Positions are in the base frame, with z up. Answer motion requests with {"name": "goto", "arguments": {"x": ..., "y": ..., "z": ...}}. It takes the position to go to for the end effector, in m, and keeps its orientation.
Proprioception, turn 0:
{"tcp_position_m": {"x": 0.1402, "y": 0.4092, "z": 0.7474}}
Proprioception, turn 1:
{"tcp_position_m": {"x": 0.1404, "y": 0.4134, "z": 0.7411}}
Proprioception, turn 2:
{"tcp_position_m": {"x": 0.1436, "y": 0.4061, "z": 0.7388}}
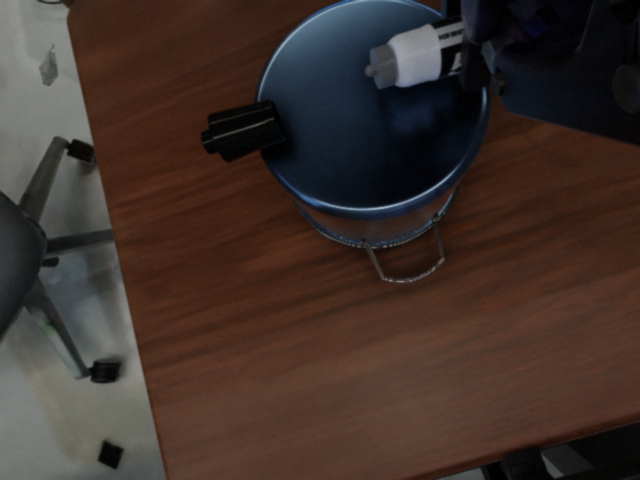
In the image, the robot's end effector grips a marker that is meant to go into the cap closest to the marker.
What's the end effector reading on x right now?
0.1436 m
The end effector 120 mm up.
{"name": "goto", "arguments": {"x": 0.1436, "y": 0.4061, "z": 0.8588}}
